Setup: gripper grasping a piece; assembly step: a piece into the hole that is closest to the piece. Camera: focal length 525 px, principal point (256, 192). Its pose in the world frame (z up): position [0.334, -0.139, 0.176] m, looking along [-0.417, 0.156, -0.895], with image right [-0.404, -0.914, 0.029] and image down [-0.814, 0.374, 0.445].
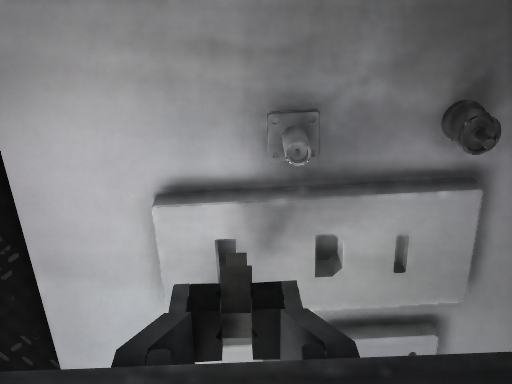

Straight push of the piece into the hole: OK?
No. Twist the piece 2° counterclockwise, as seen from its back end. Shift the piece 3.7 mm left and 3.5 mm to the far side. Then push it straight in.

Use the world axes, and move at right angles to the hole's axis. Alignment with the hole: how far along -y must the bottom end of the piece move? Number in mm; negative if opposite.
-4.9

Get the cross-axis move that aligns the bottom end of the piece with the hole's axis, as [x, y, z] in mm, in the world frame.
[-1.5, 4.9, 0.0]

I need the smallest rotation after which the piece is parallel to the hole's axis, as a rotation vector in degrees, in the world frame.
[0, 1, 0]

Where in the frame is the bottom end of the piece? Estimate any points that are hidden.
(237, 274)

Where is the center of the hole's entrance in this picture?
(226, 261)

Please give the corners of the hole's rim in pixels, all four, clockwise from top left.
(214, 239), (235, 238), (238, 283), (218, 284)

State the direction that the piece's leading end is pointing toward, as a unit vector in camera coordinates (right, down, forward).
[-0.03, -0.46, 0.89]

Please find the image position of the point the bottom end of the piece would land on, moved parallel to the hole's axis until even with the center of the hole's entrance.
(237, 254)

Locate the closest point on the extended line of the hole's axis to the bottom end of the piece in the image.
(226, 283)
